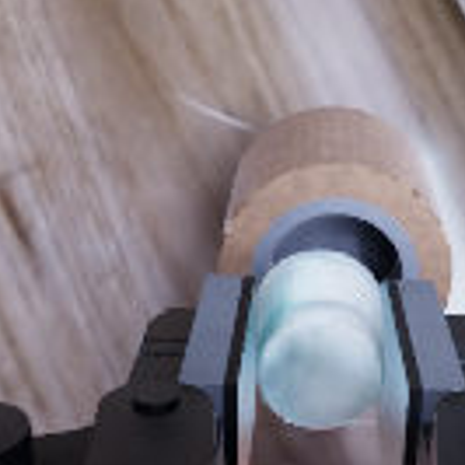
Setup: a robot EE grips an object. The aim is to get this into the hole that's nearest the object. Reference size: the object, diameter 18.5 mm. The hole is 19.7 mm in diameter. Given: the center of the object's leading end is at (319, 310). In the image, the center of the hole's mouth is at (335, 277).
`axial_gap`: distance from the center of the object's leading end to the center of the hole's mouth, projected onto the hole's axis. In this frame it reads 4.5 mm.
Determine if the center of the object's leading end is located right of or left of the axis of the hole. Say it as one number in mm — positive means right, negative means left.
-2.4

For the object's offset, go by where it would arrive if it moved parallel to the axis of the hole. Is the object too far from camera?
Yes

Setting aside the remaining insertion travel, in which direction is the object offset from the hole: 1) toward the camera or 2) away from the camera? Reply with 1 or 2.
2

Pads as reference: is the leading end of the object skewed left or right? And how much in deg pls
0 degrees

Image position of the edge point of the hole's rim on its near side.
(334, 213)

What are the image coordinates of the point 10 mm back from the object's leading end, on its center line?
(319, 341)

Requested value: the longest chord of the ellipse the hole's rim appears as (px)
136

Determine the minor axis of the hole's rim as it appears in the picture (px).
124

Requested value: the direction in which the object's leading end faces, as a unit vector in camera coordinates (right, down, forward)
[0.01, -0.46, 0.89]

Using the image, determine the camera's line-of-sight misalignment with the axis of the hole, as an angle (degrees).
23

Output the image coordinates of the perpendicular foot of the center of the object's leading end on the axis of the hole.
(335, 290)

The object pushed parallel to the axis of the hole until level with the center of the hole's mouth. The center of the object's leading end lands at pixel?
(319, 297)

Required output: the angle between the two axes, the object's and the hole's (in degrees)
0
